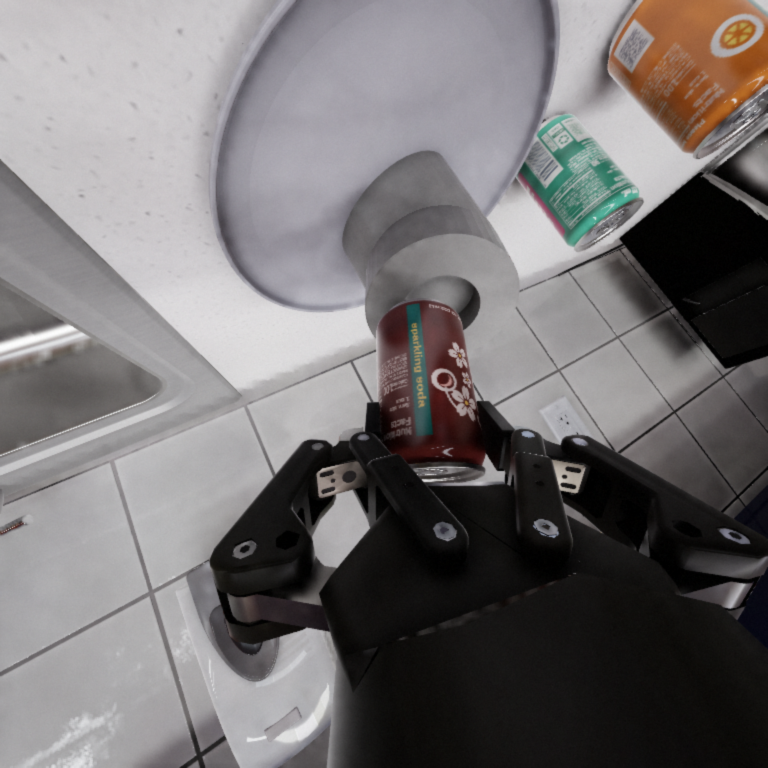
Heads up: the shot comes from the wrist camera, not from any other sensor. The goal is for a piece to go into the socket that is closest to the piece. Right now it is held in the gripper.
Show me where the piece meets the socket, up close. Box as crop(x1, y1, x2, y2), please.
crop(210, 150, 590, 530)
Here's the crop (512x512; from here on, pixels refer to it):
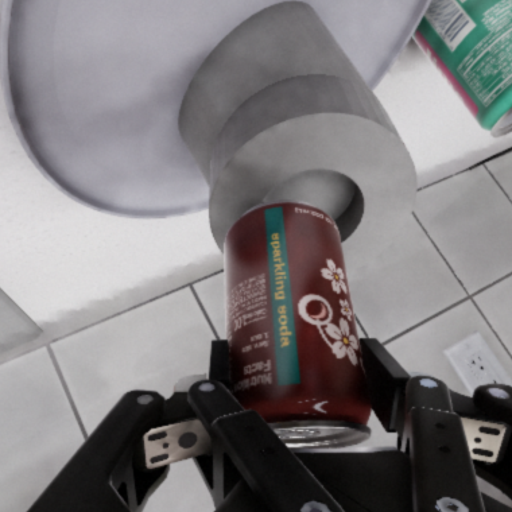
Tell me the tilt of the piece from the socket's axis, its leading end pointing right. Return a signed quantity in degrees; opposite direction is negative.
3
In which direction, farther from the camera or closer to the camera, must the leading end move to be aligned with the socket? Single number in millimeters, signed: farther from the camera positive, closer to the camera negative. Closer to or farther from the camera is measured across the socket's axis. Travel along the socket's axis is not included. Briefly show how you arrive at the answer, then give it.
Leading end at (279, 230), socket at (310, 216)
Gap along the axis ≈ 21.3 mm
Pushed straight in, it lands at (276, 205)
Its miss has a component of 19.0 px closer to the camera
Scale that way ≈ 1.45 px/mm
Offset = 19.0 / 1.45 = 13.1 mm
Final answer: 13.1
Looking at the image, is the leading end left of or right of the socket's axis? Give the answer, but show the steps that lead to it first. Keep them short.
Leading end at (279, 230), socket at (310, 216)
Gap along the axis ≈ 21.3 mm
Pushed straight in, it lands at (276, 205)
Its miss has a component of 31.5 px left
Scale that way ≈ 1.84 px/mm
Offset = 31.5 / 1.84 = 17.1 mm
Final answer: left
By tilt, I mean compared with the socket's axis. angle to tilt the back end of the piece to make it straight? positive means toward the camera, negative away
+10°
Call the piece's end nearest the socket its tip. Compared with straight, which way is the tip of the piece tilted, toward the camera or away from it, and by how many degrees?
Toward the camera, 10°
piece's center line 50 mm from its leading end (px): (287, 317)
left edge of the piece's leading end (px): (235, 238)
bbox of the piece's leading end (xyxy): [233, 197, 326, 257]
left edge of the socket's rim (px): (258, 228)
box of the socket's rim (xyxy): [257, 169, 364, 255]
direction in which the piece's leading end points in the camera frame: [-0.02, -0.89, 0.46]
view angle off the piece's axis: 51°
